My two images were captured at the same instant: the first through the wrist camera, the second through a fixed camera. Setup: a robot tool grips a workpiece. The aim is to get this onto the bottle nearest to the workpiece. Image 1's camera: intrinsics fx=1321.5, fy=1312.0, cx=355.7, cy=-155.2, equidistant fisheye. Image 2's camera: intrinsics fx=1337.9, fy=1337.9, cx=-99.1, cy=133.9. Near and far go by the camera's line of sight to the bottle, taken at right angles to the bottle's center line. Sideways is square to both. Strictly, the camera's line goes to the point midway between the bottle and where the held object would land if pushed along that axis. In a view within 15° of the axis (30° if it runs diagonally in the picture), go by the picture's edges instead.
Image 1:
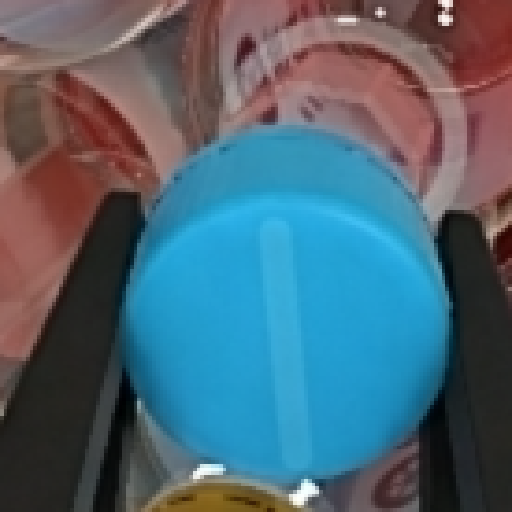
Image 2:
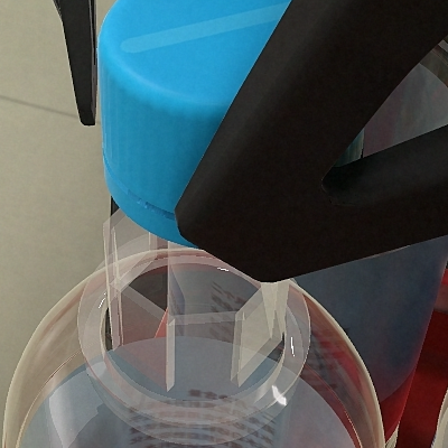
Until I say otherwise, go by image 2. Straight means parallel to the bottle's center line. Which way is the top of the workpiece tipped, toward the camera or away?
away
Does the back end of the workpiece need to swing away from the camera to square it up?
No
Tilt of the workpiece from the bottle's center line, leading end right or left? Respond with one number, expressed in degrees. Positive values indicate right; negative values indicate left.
2
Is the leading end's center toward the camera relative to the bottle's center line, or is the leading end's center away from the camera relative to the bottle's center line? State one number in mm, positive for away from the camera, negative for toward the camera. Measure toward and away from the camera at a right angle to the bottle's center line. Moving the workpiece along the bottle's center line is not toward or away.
1.1
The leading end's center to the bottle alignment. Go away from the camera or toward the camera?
toward
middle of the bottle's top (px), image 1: (316, 182)
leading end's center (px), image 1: (287, 265)
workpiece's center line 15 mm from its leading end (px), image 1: (286, 324)
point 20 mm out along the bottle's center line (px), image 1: (281, 239)
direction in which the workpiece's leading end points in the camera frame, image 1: [-0.05, -0.05, 1.00]
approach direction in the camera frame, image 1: [0.14, -0.04, 0.99]
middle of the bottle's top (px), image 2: (194, 246)
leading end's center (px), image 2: (230, 163)
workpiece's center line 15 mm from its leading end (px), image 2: (230, 63)
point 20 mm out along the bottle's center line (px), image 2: (197, 151)
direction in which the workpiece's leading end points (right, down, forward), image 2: [0.15, 0.76, 0.63]
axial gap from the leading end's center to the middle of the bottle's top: 16.6 mm
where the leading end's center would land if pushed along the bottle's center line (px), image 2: (225, 241)
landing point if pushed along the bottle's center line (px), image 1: (315, 215)
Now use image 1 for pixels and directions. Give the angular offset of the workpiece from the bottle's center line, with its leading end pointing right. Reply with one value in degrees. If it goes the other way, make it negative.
-10
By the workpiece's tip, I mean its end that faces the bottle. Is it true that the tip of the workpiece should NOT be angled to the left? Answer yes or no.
yes
